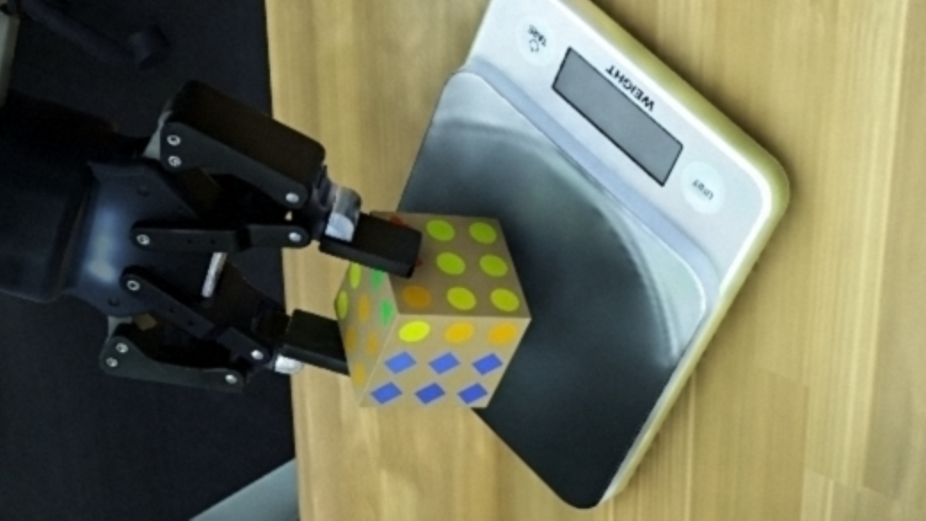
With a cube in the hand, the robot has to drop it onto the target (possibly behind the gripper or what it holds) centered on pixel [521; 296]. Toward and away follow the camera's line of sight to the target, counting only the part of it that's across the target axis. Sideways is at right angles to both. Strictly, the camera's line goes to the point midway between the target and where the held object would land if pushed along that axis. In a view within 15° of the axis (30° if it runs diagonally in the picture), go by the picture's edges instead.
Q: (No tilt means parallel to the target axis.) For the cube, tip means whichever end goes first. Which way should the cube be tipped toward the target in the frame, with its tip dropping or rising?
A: rising

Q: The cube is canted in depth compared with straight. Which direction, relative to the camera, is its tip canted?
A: Toward the camera

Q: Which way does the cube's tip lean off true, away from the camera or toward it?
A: Toward
